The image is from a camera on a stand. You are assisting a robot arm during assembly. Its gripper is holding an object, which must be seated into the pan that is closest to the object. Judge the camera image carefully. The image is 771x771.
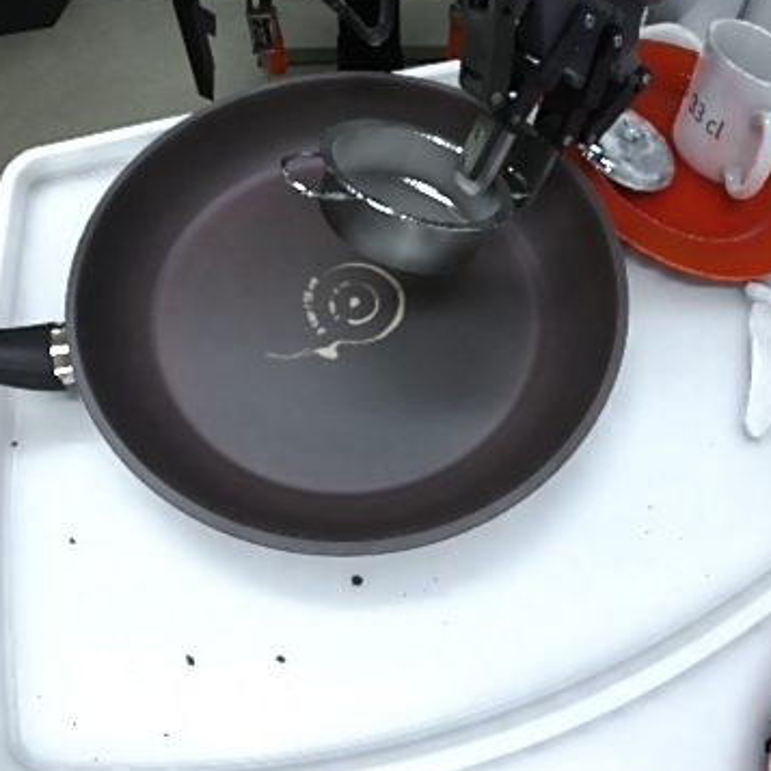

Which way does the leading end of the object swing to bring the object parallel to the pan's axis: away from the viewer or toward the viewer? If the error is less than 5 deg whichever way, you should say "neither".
Away

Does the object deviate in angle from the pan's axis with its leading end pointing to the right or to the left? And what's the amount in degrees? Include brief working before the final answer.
Leading end at x=398, y=222
30 mm back along its center line: x=417, y=170
If it were straight, that would be at x=401, y=181
The difference has a component of 16.7 px to the right
At about 2.12 px/mm, that's 16.7 / 2.12 = 7.9 mm
Its tail end leans asin(7.9 / 30) = 15° that way, so its leading end points to the left
Answer: Left, 15 deg

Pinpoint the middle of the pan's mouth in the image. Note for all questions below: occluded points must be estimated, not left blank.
x=346, y=248

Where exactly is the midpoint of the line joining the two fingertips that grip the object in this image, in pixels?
x=490, y=195

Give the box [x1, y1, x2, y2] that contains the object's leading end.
[320, 177, 473, 276]

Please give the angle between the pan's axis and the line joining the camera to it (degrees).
36 deg

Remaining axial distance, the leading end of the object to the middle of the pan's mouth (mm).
21.5 mm

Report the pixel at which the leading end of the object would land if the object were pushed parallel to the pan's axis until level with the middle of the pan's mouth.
x=396, y=247
